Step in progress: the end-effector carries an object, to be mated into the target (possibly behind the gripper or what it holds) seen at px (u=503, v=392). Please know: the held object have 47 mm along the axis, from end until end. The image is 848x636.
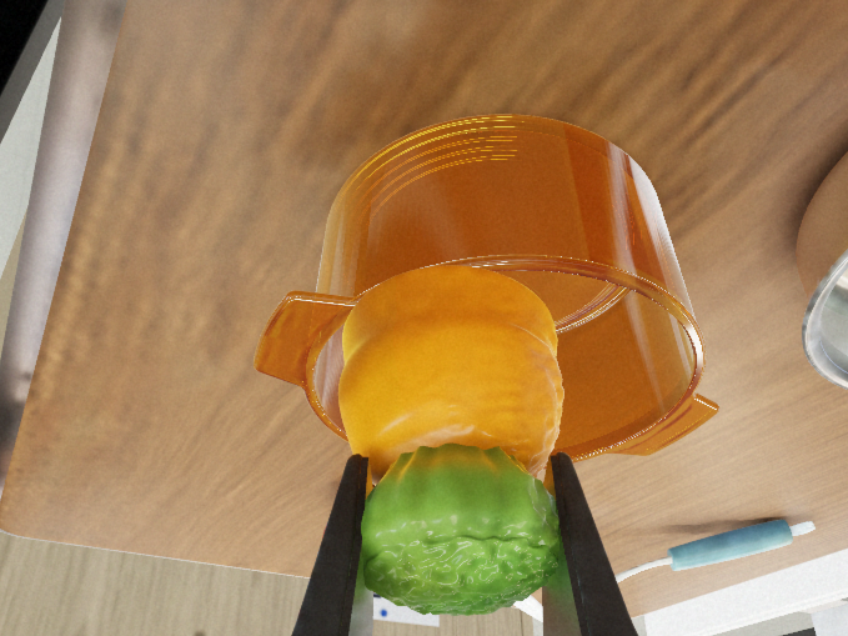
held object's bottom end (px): [450, 341]
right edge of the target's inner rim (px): [690, 383]
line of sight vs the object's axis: 48 deg
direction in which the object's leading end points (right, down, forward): [-0.03, -0.75, 0.66]
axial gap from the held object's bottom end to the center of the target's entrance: 4.8 mm
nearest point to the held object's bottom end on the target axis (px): [504, 412]

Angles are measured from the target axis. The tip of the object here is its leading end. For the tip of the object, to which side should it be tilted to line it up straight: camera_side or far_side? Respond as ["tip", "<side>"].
["tip", "camera_side"]

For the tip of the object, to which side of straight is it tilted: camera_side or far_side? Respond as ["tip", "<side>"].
["tip", "far_side"]

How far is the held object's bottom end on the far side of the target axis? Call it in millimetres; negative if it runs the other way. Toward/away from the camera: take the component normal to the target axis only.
-26.8

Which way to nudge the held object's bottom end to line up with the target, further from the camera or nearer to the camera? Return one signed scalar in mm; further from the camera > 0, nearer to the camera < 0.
26.8
